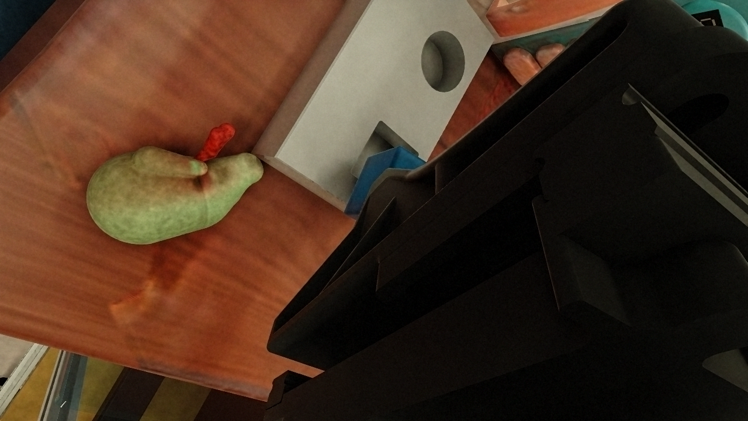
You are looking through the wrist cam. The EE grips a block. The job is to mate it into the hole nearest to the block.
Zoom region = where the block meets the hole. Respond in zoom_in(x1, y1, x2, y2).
zoom_in(230, 90, 460, 320)
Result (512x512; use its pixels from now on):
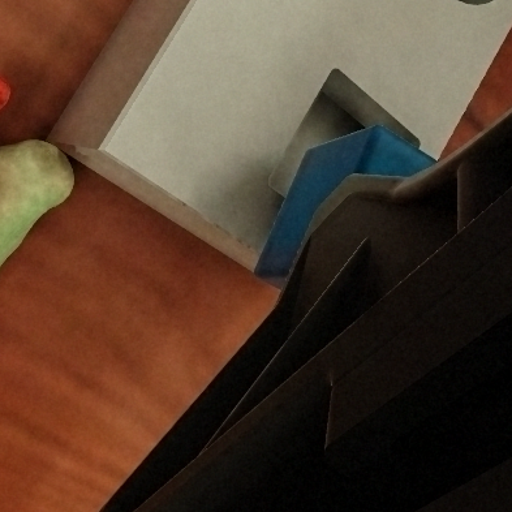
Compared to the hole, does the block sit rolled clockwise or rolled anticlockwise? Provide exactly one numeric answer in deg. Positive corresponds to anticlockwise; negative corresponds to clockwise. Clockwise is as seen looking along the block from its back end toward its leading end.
+4
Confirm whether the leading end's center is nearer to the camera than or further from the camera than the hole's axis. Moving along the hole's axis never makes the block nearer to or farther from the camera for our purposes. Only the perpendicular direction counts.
nearer
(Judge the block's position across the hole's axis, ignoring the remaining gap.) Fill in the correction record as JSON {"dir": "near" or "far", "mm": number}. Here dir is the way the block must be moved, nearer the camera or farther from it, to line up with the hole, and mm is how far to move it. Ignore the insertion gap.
{"dir": "far", "mm": 7.6}
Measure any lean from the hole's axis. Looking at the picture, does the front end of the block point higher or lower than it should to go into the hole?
lower
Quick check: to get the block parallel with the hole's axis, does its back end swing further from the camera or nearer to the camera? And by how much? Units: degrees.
7° further
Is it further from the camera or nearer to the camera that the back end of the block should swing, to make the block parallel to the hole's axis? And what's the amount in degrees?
7° further
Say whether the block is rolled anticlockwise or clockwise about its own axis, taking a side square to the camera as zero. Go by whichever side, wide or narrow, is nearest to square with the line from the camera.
clockwise
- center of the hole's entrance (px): (348, 161)
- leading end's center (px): (336, 242)
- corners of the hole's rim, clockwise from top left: (334, 65), (422, 142), (360, 252), (265, 183)
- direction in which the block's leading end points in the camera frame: [-0.45, 0.03, 0.89]
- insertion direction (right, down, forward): [-0.53, -0.17, 0.83]
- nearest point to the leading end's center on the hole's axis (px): (379, 165)
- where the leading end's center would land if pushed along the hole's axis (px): (306, 234)
